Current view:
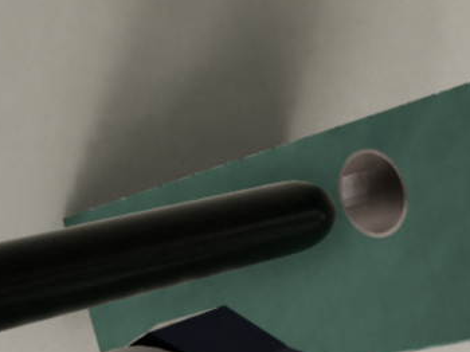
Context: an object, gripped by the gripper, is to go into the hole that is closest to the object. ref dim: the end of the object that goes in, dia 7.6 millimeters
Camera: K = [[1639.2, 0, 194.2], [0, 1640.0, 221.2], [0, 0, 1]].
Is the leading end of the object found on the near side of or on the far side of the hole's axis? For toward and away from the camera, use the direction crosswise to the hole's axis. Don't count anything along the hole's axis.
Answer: Far side

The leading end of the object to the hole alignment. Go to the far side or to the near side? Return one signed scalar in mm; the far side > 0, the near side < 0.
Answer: -2

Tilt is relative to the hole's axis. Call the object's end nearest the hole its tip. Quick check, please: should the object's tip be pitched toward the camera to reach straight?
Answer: Yes

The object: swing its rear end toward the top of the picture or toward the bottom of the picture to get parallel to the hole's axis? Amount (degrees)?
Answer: 2° down

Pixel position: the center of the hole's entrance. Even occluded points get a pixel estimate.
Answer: (372, 193)

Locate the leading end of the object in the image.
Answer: (325, 208)

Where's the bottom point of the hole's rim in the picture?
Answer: (383, 232)

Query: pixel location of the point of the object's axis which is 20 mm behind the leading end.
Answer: (204, 237)

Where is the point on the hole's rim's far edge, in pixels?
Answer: (343, 201)

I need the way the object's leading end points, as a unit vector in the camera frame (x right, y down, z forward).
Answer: [0.65, -0.15, 0.74]

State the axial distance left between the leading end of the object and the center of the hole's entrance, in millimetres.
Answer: 5

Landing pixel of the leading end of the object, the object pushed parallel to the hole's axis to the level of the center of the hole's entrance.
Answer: (359, 199)
